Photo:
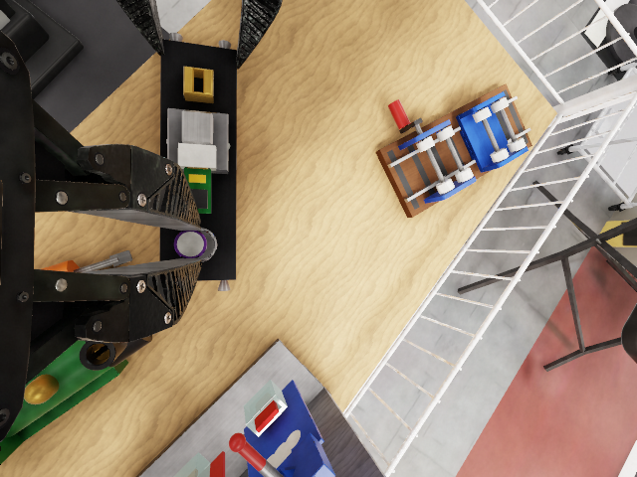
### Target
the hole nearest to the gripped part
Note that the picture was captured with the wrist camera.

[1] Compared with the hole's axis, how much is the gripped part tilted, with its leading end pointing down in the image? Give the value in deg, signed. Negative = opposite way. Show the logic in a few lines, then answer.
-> Leading end at (191, 244)
10 mm back along its center line: (190, 244)
If it were straight, that would be at (189, 244)
The difference has a component of 0.4 px up in the image
At about 1.72 px/mm, that's 0.4 / 1.72 = 0.2 mm
Its rear end leans asin(0.2 / 10) = 1° that way, so its leading end points down in the image
So: 1
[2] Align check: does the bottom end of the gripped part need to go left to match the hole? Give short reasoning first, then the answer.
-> Leading end at (191, 244), hole at (198, 244)
Gap along the axis ≈ 11.7 mm
Pushed straight in, it lands at (193, 244)
Its miss has a component of 5.0 px left
Scale that way ≈ 1.64 px/mm
Offset = 5.0 / 1.64 = 3.0 mm
So: no
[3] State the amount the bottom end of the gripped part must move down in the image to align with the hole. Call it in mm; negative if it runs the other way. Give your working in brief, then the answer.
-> Leading end at (191, 244), hole at (198, 244)
Gap along the axis ≈ 11.7 mm
Pushed straight in, it lands at (193, 244)
Its miss has a component of 0.9 px up in the image
Scale that way ≈ 1.55 px/mm
Offset = 0.9 / 1.55 = 0.6 mm
So: 0.6
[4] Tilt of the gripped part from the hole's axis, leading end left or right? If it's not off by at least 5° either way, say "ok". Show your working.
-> Leading end at (191, 244)
10 mm back along its center line: (190, 244)
If it were straight, that would be at (189, 244)
The difference has a component of 0.6 px right
At about 1.83 px/mm, that's 0.6 / 1.83 = 0.3 mm
Its rear end leans asin(0.3 / 10) = 2° that way, so its leading end points left
So: ok
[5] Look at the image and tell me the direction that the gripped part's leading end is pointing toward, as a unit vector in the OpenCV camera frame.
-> [-0.30, 0.03, 0.95]
